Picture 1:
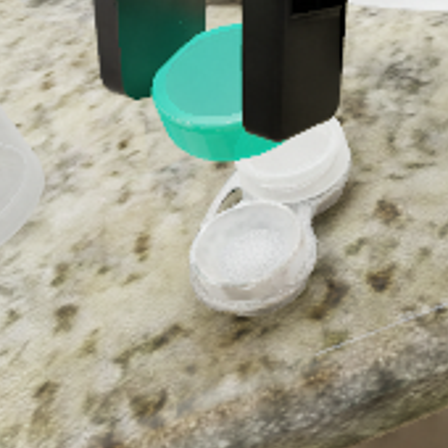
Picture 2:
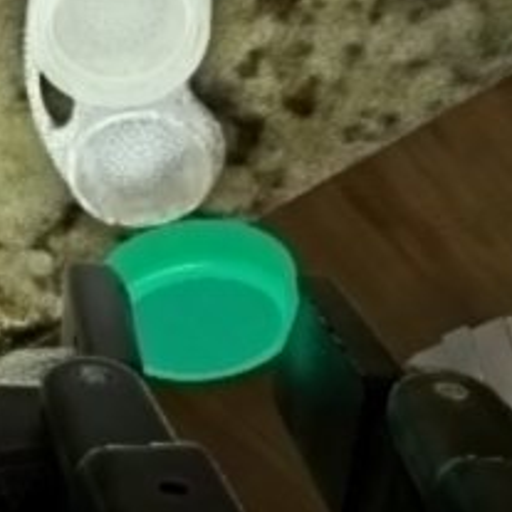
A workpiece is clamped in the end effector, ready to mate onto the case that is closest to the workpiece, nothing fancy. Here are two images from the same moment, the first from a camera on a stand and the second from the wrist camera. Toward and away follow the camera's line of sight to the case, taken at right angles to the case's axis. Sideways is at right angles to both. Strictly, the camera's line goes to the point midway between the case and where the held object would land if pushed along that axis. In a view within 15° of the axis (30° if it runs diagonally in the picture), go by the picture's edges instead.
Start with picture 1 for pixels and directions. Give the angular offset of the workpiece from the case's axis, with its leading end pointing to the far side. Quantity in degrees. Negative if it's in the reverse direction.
8
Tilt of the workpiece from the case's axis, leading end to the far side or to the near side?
Far side
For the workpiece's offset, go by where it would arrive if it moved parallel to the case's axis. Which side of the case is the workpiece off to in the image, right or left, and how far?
Right, 11 mm
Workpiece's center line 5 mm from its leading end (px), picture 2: (196, 309)
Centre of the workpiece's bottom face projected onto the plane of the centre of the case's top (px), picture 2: (186, 145)
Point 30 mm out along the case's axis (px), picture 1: (202, 145)
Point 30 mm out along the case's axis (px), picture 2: (139, 282)
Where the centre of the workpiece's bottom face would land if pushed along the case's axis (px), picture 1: (288, 227)
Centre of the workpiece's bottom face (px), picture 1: (241, 103)
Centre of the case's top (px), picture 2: (139, 173)
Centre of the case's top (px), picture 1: (246, 240)
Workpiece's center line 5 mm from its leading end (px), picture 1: (234, 84)
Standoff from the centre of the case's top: 37 mm
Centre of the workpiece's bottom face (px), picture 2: (193, 284)
